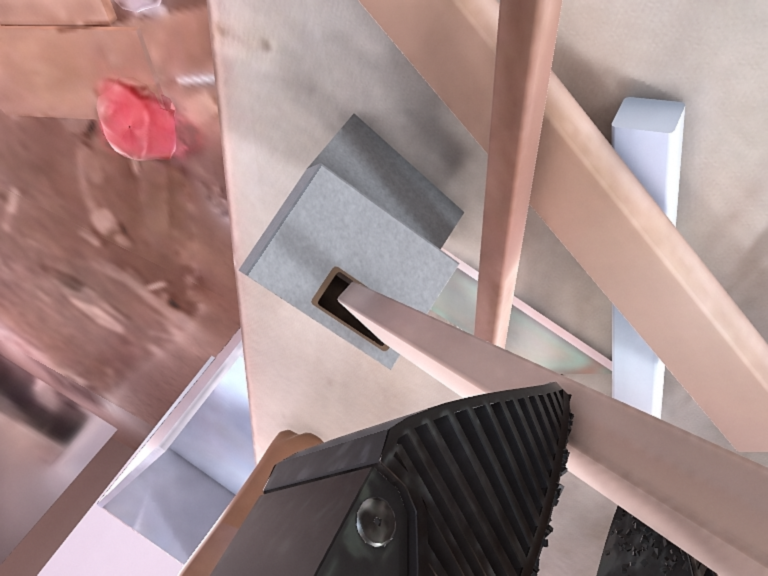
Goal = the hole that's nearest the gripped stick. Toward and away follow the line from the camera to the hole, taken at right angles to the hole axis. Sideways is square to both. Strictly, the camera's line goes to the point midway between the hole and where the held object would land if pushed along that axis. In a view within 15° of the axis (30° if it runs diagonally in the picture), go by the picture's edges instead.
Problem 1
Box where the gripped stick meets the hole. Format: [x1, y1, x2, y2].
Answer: [280, 210, 480, 410]
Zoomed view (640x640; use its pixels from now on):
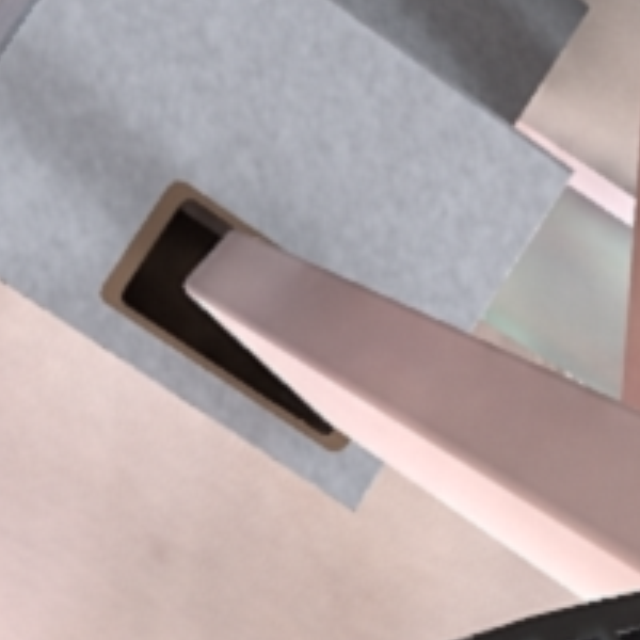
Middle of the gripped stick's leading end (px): [285, 328]
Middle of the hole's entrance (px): [258, 318]
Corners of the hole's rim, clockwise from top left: [186, 194], [395, 336], [328, 439], [116, 299]
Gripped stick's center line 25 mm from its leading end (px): [336, 357]
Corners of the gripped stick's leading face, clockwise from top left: [235, 225], [389, 369], [335, 429], [179, 286]
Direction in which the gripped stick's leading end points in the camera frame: [-0.25, -0.10, 0.96]

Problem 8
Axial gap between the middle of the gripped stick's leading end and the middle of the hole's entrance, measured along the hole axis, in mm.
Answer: Can't tell exactly from nearly end-on: roughly 0 to 16 mm. A side view would help.
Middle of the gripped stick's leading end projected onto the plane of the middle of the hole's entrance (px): [283, 327]
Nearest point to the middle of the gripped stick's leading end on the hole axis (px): [260, 319]
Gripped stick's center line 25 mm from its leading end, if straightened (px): [340, 352]

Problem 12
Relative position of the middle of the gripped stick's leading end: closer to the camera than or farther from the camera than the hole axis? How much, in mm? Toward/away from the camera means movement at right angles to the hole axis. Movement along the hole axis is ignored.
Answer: 3.4 mm farther

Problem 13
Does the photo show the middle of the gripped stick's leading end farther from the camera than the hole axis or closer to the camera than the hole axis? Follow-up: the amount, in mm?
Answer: 3.4 mm farther

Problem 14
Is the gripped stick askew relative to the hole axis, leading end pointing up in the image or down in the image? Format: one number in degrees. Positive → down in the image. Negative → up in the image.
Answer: -1.7

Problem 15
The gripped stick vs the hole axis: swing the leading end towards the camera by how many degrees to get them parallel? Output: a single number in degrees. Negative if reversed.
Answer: 0.3

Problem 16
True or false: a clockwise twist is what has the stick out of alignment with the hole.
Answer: True

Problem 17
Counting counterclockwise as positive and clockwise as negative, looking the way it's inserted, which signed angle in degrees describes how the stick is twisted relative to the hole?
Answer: -8.6°
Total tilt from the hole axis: 1.7°
